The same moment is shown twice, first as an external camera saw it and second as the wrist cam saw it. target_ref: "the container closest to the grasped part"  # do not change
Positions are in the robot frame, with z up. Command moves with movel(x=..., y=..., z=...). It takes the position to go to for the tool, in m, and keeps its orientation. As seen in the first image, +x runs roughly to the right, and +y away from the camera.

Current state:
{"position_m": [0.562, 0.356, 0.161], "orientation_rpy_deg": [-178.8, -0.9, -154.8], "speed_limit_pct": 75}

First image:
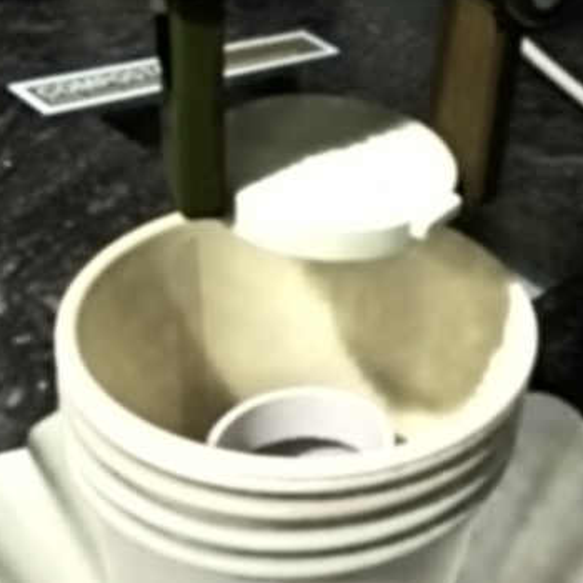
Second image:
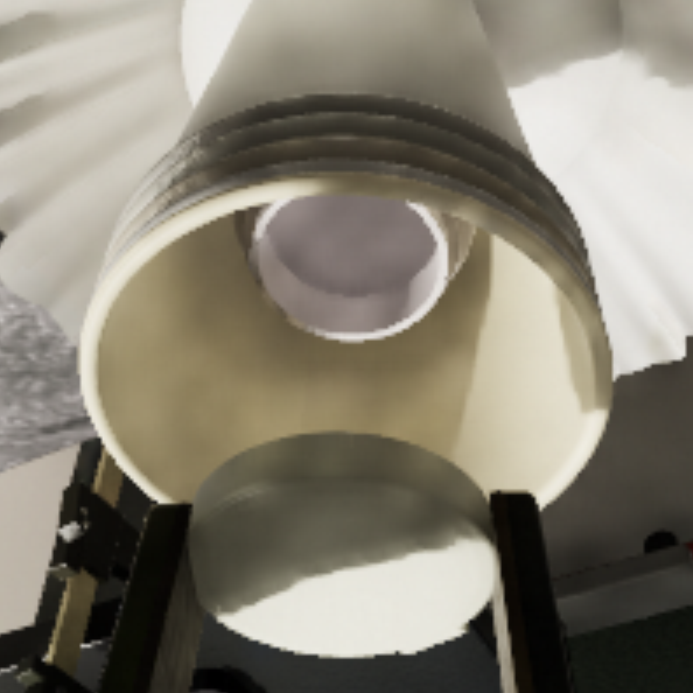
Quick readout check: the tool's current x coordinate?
0.562 m
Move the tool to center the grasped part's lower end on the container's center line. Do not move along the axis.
movel(x=0.562, y=0.356, z=0.161)
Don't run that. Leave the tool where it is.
movel(x=0.562, y=0.356, z=0.161)
